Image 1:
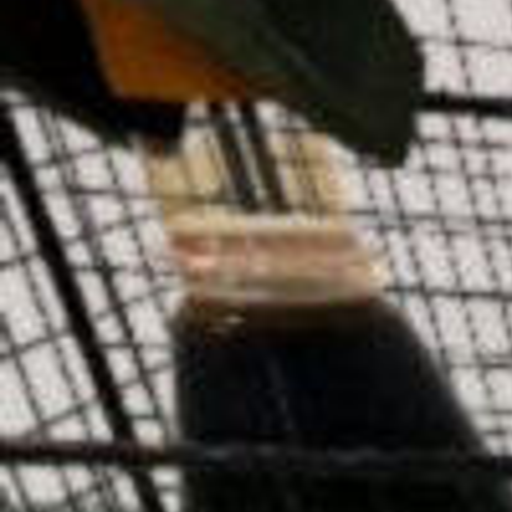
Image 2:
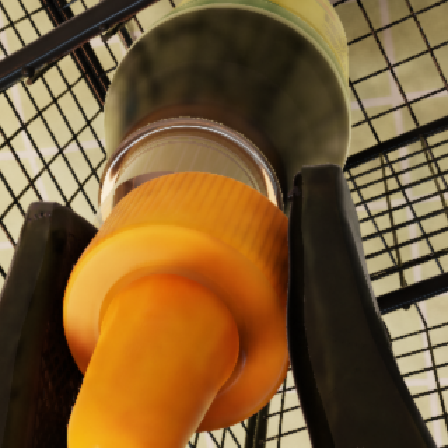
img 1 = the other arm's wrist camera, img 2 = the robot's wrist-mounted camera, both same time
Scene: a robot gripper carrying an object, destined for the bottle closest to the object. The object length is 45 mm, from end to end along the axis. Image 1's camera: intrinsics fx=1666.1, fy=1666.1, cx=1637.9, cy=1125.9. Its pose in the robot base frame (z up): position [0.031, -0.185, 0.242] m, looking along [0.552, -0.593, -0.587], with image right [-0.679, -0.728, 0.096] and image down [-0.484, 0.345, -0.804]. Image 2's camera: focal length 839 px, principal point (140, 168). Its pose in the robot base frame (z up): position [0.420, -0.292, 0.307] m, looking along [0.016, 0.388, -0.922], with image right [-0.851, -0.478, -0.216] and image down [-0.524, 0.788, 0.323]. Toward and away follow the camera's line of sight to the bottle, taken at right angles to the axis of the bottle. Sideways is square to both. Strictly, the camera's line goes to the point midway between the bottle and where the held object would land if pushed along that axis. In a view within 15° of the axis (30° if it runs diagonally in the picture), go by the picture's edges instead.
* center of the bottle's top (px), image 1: (262, 229)
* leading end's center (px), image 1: (238, 94)
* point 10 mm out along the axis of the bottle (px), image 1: (238, 160)
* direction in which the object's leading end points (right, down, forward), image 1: [-0.05, 0.82, 0.57]
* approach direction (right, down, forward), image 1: [-0.10, 0.80, 0.59]
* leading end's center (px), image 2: (201, 272)
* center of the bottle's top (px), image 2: (185, 214)
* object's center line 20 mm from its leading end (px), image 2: (168, 341)
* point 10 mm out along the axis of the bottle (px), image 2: (174, 238)
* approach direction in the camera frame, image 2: [0.22, -0.32, 0.92]
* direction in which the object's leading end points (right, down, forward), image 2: [0.27, -0.31, 0.91]
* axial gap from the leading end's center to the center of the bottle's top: 19.9 mm
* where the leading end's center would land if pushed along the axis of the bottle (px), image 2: (218, 220)
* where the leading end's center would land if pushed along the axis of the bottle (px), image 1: (286, 234)
